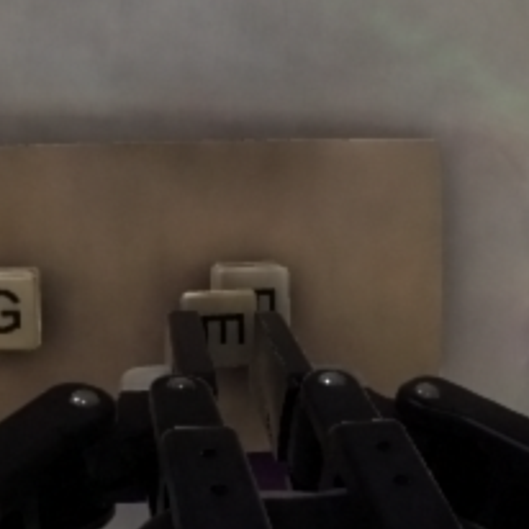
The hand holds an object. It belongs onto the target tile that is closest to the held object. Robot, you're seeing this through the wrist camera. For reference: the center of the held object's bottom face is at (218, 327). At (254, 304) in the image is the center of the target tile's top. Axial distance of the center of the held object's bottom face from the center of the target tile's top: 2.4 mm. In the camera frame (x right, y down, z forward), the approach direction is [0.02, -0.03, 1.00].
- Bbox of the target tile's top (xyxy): [218, 266, 290, 342]
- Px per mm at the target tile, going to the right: 3.7
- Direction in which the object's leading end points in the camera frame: [0.03, -0.04, 1.00]
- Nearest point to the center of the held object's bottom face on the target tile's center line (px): (256, 305)
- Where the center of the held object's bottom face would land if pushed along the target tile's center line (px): (217, 326)
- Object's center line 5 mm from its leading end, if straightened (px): (221, 330)

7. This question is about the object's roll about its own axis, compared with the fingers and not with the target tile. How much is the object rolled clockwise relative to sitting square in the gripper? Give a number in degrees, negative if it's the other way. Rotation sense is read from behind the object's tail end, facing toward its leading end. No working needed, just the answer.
-3

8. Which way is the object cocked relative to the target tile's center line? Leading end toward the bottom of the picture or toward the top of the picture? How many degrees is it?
Can't tell exactly from this view: somewhere between 14° up and 17° down. I'd look again from closer, or from another side.

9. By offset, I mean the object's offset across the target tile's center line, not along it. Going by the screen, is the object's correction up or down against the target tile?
The correction is up on the screen.

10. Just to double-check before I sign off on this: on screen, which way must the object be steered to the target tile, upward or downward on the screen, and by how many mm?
Upward, 5.7 mm

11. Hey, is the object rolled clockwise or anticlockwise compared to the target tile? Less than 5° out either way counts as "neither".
neither

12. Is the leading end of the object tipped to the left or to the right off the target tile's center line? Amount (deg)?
Unclear from this view: probably between 4° left and 28° right. I'd look again from closer, or from another side.
